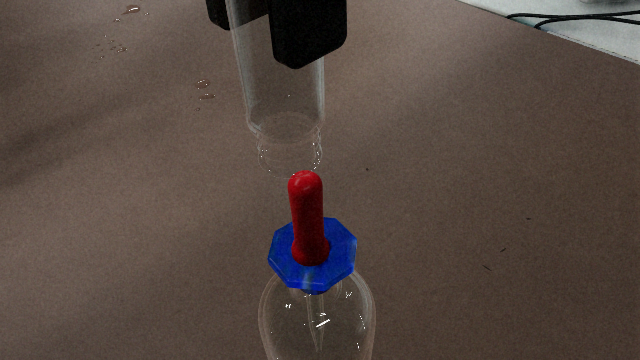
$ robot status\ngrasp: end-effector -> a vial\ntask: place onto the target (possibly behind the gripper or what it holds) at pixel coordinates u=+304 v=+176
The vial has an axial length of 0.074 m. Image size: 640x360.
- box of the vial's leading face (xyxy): [258, 137, 322, 180]
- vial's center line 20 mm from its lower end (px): (285, 112)
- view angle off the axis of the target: 46°
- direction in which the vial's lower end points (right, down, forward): [0.04, 0.72, 0.70]
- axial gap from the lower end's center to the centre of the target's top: 1.3 mm
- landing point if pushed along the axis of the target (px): (290, 160)
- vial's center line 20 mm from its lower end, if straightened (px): (285, 113)
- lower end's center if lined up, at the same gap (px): (304, 173)
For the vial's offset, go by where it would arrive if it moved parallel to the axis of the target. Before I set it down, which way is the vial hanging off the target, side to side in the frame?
Left
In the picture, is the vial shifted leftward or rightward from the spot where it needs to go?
It's shifted leftward.
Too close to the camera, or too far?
Too far.
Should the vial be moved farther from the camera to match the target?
No
